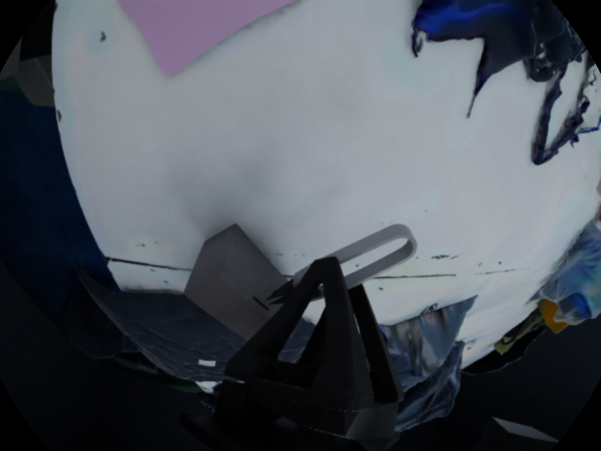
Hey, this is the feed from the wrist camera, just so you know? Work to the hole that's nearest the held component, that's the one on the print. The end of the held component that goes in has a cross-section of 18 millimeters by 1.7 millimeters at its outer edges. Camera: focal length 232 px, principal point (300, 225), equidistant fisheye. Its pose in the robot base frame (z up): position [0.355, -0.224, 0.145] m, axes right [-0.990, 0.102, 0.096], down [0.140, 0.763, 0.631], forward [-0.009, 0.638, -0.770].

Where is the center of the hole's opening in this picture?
(261, 303)
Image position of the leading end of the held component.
(266, 302)
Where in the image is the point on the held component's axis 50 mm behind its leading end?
(327, 277)
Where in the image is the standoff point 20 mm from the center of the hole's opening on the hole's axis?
(284, 295)
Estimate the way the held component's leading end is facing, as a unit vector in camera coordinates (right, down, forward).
[-0.81, 0.45, 0.38]
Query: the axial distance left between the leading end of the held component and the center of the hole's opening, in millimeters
4.9 mm
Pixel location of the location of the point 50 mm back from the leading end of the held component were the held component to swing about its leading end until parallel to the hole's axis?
(331, 276)
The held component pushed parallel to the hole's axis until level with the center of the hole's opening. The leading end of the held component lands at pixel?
(261, 304)
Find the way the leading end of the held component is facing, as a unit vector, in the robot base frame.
[0.86, 0.51, -0.09]
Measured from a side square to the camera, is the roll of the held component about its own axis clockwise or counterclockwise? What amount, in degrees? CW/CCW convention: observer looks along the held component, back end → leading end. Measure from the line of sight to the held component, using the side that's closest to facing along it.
Counterclockwise, 34.9 degrees
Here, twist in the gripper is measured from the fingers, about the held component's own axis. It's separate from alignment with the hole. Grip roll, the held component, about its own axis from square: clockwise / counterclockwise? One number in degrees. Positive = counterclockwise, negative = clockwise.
-19.5
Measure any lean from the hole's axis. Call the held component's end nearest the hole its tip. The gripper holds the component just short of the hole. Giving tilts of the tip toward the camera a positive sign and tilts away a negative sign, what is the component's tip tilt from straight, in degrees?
-8.6°
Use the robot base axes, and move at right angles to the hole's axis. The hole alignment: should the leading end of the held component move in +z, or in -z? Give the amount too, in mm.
-z, 0.5 mm
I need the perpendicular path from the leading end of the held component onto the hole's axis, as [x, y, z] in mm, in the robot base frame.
[0.0, -0.1, -0.5]
